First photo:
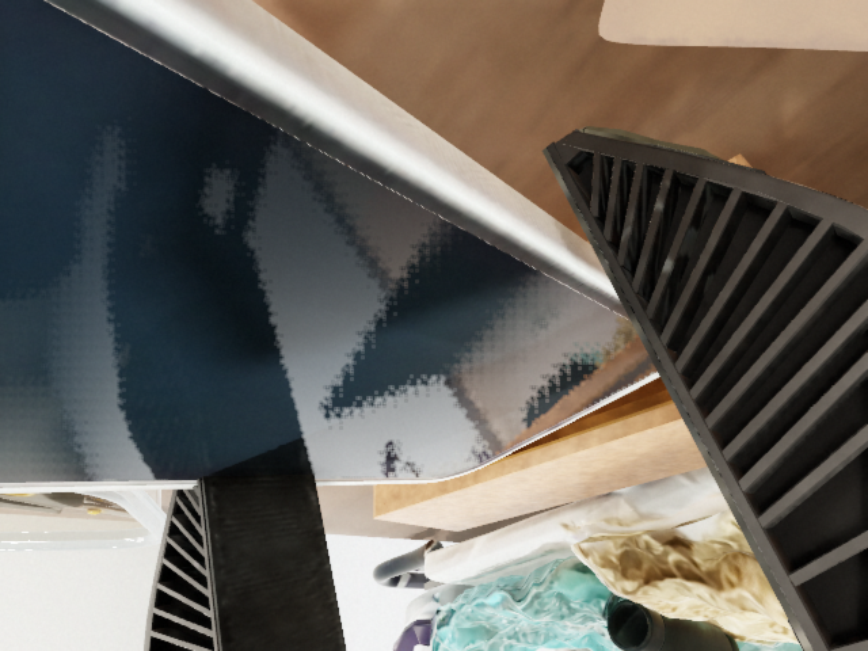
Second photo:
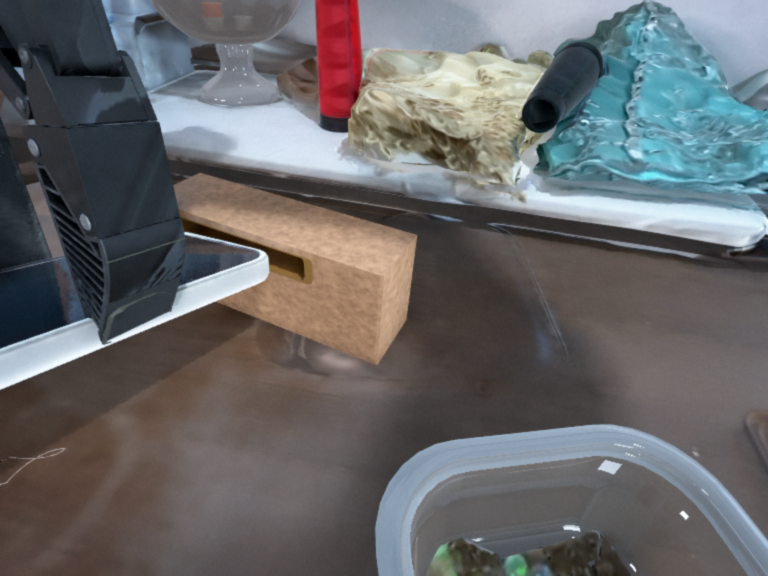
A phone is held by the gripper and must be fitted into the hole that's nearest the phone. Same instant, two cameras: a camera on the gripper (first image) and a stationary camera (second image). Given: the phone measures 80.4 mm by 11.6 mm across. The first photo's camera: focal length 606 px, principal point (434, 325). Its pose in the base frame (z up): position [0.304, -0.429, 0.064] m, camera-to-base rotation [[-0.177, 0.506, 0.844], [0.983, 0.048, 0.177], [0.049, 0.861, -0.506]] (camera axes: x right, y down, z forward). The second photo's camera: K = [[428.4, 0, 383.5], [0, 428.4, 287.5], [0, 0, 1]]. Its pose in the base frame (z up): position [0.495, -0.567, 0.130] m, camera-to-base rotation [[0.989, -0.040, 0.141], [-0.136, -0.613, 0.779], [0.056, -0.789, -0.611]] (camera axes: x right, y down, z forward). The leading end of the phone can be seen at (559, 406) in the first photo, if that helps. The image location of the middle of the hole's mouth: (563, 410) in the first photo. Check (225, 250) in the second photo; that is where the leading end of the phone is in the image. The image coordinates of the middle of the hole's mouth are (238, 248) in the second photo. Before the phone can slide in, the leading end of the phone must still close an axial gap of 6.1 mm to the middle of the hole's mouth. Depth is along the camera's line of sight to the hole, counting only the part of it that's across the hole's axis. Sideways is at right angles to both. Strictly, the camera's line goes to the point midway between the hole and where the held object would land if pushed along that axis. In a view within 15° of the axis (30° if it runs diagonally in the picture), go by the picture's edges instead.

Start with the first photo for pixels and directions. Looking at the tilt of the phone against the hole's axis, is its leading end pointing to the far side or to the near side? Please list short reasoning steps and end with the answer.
Leading end at (559, 406)
50 mm back along its center line: (450, 385)
If it were straight, that would be at (418, 352)
The difference has a component of 35.1 px to the near side
At about 3.0 px/mm, that's 35.1 / 3.0 = 11.7 mm
Its back end leans asin(11.7 / 50) = 14° that way, so its leading end points to the far side
Answer: far side
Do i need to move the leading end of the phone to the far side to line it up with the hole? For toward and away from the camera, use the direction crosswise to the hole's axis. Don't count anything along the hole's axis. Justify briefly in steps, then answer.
The first photo: leading end at (559, 406), hole at (563, 410)
The second photo: leading end at (225, 250), hole at (238, 248)
Let g be the gap along the axis, d the offset away from the first photo's camera, and s the offset downward in the first photo
s ≈ -0.7 mm
In the first photo it looks 1.3 mm out along the axis: 0.63 g + 0.78 d = 1.3
In the second photo it looks 5.8 mm out along the axis: 0.8 g - 0.14 d - 0.59 s = 5.8
Solving: g = 6.2 mm, d = -3.3 mm
Answer: yes
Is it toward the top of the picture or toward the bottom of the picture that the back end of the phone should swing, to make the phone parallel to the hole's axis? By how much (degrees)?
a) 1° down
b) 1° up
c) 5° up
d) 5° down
c
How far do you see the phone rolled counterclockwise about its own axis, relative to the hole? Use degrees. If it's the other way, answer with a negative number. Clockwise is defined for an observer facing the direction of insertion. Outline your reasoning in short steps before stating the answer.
Across its leading end, its midline runs from (551, 388) to (567, 425)
Matched to the hole, that would run from (554, 386) to (565, 426)
So it's rolled about 9° counterclockwise
Answer: 9
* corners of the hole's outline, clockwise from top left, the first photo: (455, 429), (700, 328), (717, 384), (458, 473)
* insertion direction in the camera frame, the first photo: [0.73, 0.31, 0.60]
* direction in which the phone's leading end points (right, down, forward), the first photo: [0.60, 0.19, 0.78]
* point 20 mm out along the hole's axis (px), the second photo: (212, 266)
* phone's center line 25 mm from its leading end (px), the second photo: (183, 262)
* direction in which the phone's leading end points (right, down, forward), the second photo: [0.52, -0.32, 0.79]
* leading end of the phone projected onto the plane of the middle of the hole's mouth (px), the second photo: (233, 244)
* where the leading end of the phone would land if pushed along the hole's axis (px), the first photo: (573, 411)
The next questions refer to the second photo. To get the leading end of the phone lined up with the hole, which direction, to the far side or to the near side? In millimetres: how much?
1.5 mm to the near side
